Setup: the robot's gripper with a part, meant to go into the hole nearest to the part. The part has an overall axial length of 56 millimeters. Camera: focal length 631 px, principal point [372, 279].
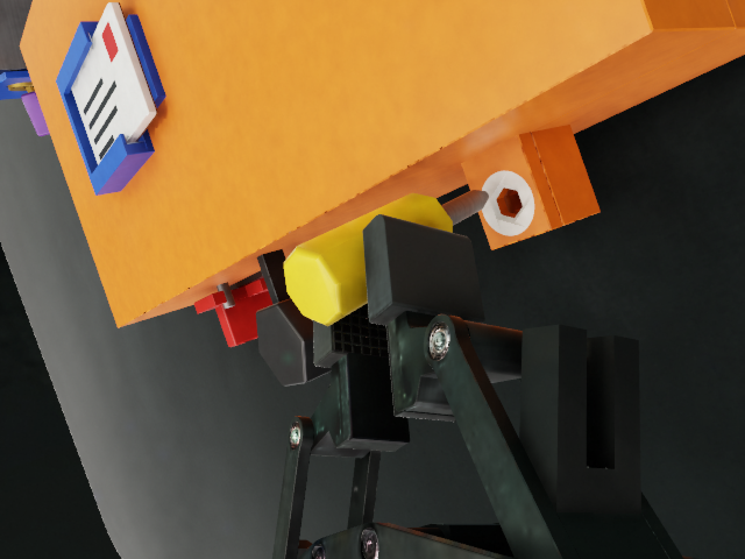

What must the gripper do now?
Tilt the part's tail end 8 deg toward the top of the picture and 4 deg further from the camera, pivoting on its leading end. Shift the part 3.2 mm toward the bottom of the picture and 3.7 mm nearer to the camera. Then push it straight in.
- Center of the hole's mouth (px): [506, 203]
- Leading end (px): [485, 195]
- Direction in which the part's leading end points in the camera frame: [0.66, -0.37, 0.65]
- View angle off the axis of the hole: 38 deg
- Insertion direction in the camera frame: [0.74, -0.26, 0.62]
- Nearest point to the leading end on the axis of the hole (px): [501, 205]
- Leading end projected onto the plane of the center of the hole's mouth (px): [490, 193]
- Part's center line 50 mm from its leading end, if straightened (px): [310, 243]
